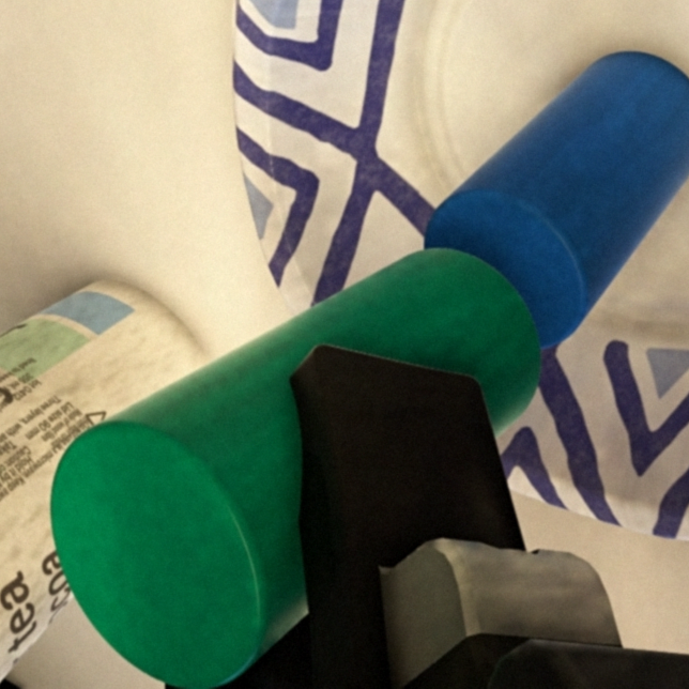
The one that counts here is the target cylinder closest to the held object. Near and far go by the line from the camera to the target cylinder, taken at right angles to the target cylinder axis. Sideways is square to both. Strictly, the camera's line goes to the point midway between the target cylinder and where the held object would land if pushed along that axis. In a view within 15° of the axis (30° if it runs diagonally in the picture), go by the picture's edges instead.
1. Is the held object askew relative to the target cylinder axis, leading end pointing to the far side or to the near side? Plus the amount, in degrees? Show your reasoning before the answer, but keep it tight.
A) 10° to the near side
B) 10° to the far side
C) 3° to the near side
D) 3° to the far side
If it were straight, the held object would be seen about 47° from end-on
It's seen about 37° from end-on
Its back end leans 47 - 37 = 10° to the near side, so its leading end points to the far side
Answer: B
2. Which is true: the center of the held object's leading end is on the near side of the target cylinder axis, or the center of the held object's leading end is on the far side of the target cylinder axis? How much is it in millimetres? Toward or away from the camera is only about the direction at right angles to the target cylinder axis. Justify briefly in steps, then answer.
Leading end at (455, 340), target cylinder at (500, 274)
Gap along the axis ≈ 17.7 mm
Pushed straight on, it lands at (511, 277)
Its miss has a component of 5.7 px to the near side
Scale that way ≈ 4.64 px/mm
Offset = 5.7 / 4.64 = 1.2 mm
Answer: near side, 1.2 mm
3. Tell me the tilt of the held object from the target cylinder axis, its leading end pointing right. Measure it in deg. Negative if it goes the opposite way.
8
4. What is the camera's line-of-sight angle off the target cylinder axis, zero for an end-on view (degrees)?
44°
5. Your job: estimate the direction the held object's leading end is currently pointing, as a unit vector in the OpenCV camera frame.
[0.47, -0.20, 0.86]
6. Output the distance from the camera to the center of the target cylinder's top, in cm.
17.7 cm
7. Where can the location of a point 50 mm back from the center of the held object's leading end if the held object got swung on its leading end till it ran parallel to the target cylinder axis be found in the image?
(228, 593)
